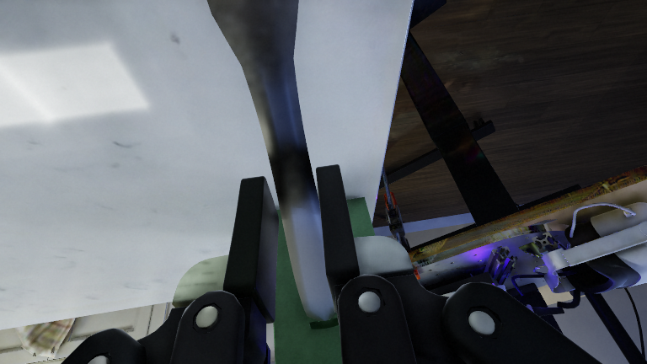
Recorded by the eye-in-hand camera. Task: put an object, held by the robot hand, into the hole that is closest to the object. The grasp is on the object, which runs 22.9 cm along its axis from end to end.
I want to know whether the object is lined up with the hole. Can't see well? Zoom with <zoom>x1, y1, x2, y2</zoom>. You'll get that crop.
<zoom>260, 234, 390, 364</zoom>
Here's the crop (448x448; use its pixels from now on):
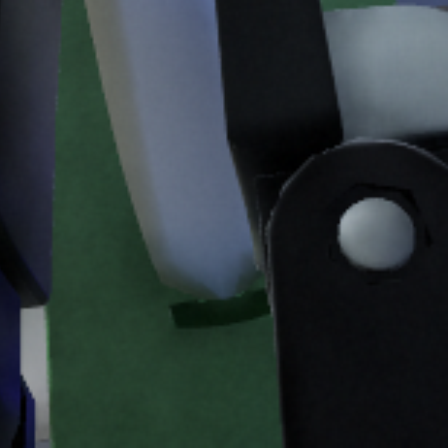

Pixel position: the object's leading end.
[222, 290]

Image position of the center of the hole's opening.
[227, 309]

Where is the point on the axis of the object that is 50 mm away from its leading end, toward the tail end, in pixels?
[170, 56]

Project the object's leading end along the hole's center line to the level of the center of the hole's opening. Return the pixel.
[226, 318]

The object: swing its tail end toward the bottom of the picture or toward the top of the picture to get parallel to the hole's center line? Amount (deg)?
Down, 16.5°

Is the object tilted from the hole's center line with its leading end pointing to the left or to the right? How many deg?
Right, 4.9°

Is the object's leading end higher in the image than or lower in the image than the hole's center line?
Lower

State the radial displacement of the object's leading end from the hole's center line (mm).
1.2 mm
